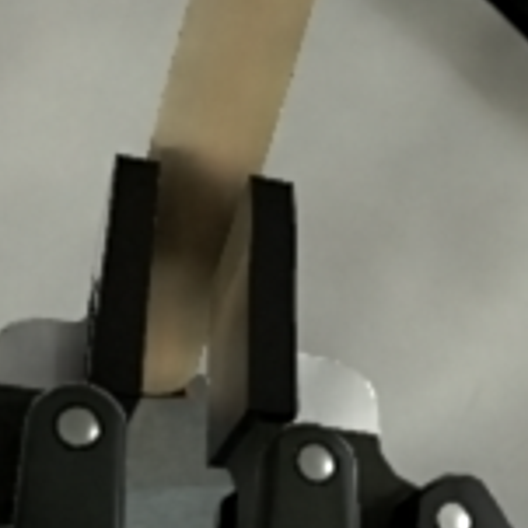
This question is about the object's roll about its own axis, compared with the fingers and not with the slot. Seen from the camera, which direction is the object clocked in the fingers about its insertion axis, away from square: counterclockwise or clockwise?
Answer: clockwise
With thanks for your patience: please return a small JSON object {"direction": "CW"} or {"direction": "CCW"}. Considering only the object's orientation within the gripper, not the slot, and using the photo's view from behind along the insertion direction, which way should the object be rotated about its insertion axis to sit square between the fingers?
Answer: {"direction": "CCW"}
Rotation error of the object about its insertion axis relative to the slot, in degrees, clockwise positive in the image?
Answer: +20
